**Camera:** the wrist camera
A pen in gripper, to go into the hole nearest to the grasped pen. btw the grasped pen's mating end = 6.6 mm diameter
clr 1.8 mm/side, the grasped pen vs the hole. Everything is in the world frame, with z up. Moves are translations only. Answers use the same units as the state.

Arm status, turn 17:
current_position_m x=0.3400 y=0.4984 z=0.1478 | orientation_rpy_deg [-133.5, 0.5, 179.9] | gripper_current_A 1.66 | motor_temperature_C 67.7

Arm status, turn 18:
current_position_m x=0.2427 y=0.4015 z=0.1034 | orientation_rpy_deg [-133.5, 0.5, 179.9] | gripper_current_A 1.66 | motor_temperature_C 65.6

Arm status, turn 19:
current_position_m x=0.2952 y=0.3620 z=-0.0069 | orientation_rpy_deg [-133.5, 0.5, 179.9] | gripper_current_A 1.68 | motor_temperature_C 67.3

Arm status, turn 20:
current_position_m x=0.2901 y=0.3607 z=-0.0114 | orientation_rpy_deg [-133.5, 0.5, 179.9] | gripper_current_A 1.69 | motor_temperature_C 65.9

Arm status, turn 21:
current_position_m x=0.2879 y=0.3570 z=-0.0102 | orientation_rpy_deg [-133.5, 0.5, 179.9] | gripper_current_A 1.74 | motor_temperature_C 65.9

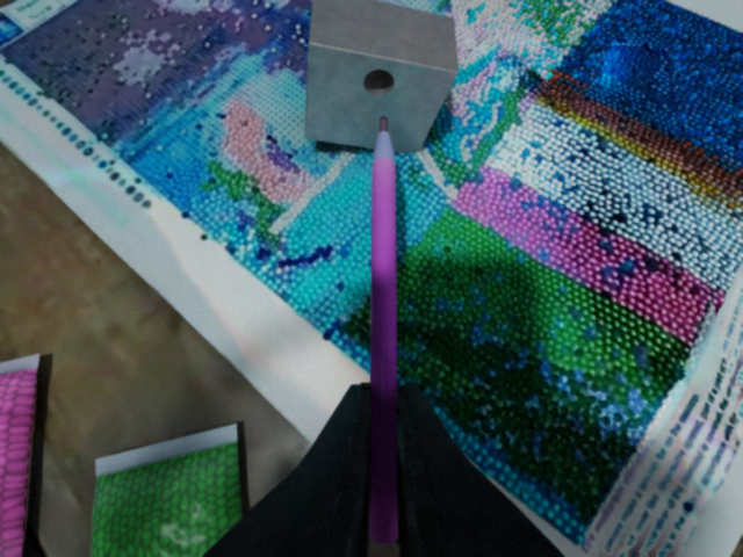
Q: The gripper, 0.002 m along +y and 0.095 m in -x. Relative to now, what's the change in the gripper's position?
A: x=-0.0950 y=0.0020 z=0.0000
